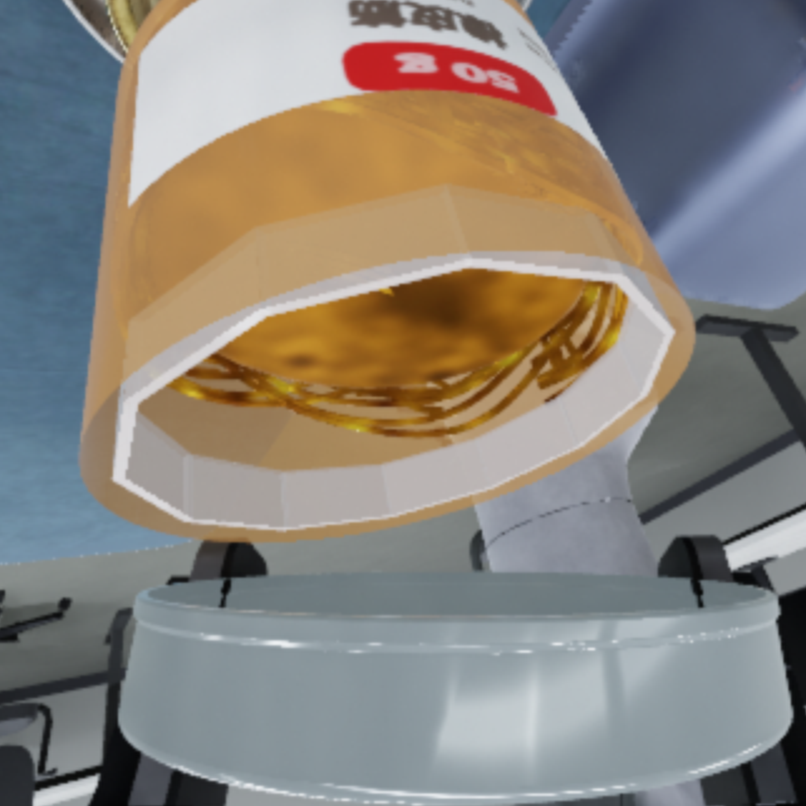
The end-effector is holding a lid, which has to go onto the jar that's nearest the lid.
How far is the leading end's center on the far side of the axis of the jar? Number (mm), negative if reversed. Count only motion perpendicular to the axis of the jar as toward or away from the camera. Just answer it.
14.6
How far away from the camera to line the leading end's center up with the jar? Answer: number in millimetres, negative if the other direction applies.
-14.6
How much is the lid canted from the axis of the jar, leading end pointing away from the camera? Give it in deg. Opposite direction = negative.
-13
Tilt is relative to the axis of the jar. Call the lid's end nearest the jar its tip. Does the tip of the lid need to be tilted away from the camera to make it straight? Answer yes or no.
yes
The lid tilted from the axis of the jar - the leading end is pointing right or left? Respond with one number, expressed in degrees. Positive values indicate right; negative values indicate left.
15
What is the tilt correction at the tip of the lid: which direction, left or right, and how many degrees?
Left, 15°
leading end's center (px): (459, 584)
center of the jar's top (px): (417, 431)
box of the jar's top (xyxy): [113, 262, 669, 529]
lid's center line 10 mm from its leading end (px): (459, 663)
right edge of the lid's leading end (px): (743, 584)
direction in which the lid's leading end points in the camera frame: [0.00, -0.92, 0.39]
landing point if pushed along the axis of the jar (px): (432, 463)
